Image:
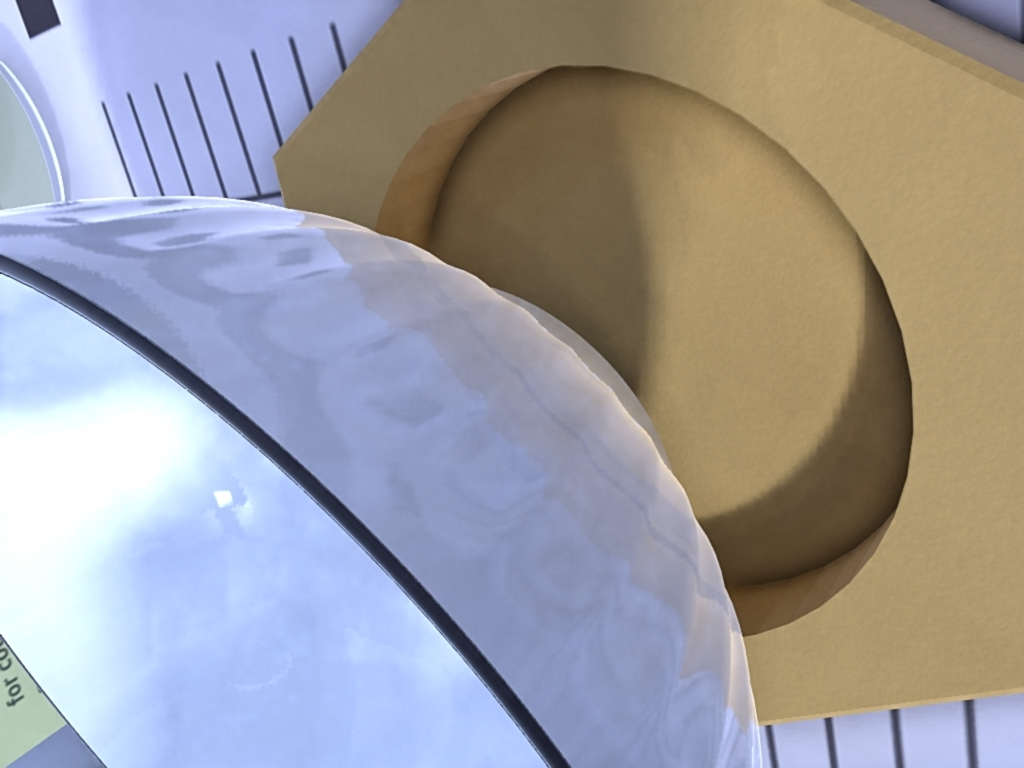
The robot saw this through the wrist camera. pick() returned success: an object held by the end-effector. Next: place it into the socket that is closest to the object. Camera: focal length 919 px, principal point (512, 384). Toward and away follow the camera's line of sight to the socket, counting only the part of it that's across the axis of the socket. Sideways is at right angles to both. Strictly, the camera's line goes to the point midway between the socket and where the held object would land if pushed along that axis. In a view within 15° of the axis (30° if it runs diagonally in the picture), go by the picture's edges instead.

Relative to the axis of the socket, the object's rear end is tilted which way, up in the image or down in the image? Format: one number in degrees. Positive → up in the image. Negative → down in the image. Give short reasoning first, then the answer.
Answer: Leading end at (508, 450)
50 mm back along its center line: (246, 704)
If it were straight, that would be at (234, 659)
The difference has a component of 45.2 px down in the image
At about 9.33 px/mm, that's 45.2 / 9.33 = 4.8 mm
Its rear end leans asin(4.8 / 50) = 6° that way, so its leading end points up in the image
Answer: -6

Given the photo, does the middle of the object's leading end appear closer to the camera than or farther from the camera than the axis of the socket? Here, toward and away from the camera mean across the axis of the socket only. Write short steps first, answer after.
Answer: Leading end at (508, 450), socket at (592, 382)
Gap along the axis ≈ 6.2 mm
Pushed straight in, it lands at (532, 432)
Its miss has a component of 78.4 px farther from the camera
Scale that way ≈ 5.15 px/mm
Offset = 78.4 / 5.15 = 15.2 mm
Answer: Farther

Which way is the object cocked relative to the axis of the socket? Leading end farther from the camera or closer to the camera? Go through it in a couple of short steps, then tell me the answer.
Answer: If it were straight, the object would be seen about 46° from end-on
It's seen about 53° from end-on
Its rear end leans 53 - 46 = 7° farther from the camera, so its leading end points closer to the camera
Answer: Closer
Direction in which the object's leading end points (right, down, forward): [0.57, -0.51, 0.64]
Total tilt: 8°
